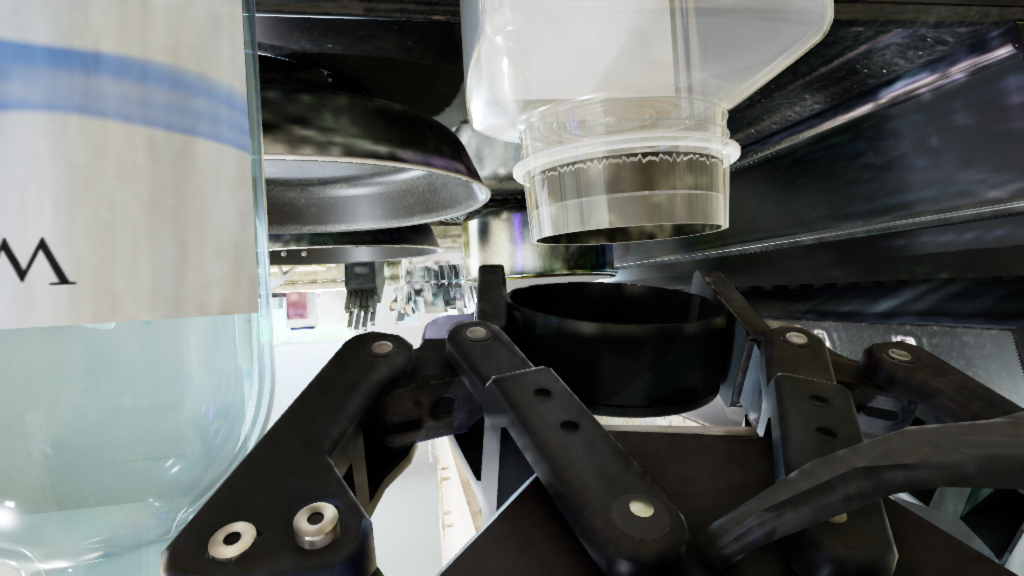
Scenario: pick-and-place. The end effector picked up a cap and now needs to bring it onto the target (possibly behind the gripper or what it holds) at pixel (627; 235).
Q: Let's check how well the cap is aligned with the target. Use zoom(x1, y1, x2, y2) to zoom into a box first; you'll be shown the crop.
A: zoom(390, 20, 860, 490)
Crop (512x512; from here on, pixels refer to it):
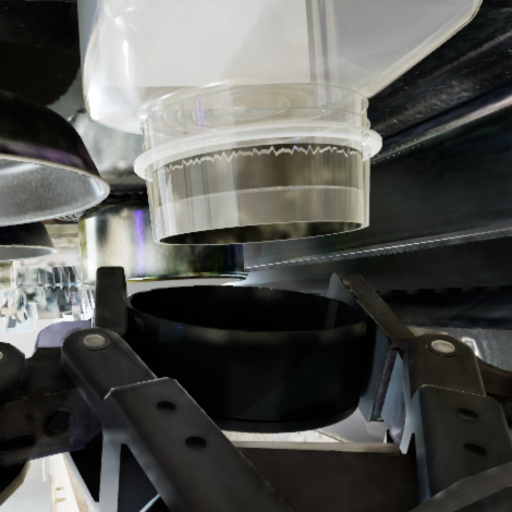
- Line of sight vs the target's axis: 85°
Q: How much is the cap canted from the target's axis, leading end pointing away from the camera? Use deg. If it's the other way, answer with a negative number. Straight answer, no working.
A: -10
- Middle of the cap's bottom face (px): (241, 304)
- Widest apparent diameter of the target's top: 216 px
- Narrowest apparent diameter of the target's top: 18 px
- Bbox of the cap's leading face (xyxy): [123, 284, 367, 333]
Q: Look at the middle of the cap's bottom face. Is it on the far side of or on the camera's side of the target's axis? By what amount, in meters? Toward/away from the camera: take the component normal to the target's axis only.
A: Can't tell exactly from this view: probably between 0.0060 m to the camera's side and 0.0070 m to the far side. A closer look or another angle would help.
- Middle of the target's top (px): (258, 234)
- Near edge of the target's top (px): (259, 223)
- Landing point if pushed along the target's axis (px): (237, 235)
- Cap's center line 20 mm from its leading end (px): (236, 387)
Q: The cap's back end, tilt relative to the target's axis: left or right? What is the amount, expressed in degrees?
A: Left, 7°
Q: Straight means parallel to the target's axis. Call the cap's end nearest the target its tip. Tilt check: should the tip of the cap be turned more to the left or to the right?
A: left
